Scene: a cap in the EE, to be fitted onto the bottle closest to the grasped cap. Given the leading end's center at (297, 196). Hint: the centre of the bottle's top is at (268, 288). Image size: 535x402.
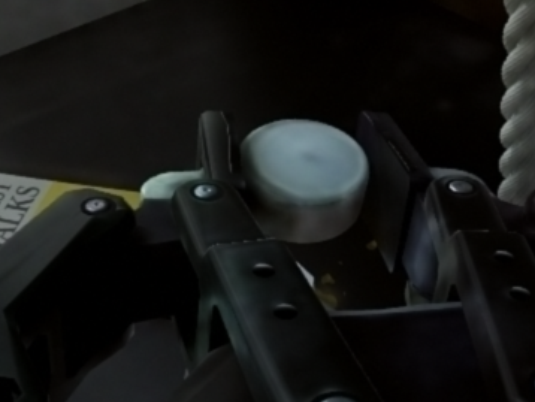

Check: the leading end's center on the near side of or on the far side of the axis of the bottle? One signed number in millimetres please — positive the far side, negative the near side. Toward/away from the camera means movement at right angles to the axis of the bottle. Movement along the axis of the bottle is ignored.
-2
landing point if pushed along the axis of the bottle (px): (302, 290)
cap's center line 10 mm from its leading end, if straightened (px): (295, 164)
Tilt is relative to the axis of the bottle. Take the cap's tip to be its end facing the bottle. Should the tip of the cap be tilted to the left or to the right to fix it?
The tip should be tilted to the right.
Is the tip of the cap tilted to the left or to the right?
The tip is tilted to the left.
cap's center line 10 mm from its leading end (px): (302, 163)
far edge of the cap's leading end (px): (292, 154)
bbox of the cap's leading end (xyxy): [232, 154, 361, 244]
